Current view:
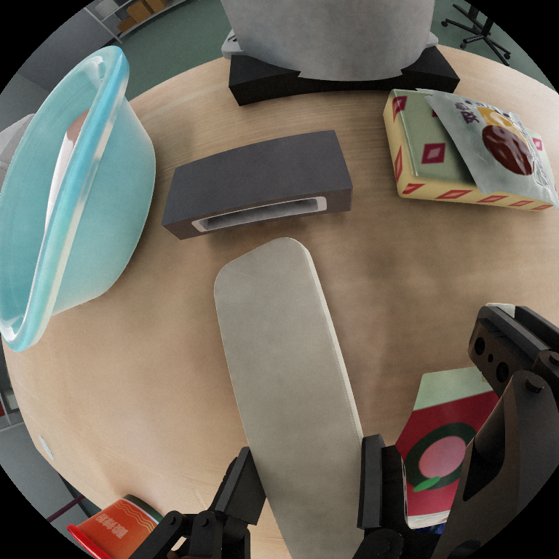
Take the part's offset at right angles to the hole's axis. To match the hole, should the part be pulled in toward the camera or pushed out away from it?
Pulled in
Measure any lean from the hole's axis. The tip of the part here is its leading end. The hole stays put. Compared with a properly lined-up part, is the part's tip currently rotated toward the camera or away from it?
The tip is rotated 3° away from the camera.
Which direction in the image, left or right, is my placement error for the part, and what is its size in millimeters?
Left, 1 mm
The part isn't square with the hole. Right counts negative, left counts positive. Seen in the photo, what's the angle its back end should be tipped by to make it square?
11°
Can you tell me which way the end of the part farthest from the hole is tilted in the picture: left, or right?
Right
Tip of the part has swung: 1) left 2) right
1
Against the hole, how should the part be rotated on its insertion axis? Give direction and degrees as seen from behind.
Clockwise 16°
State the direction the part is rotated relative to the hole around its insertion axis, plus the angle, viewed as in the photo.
counterclockwise, 16°
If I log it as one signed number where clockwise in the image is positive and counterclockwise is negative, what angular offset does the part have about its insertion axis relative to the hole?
-16°
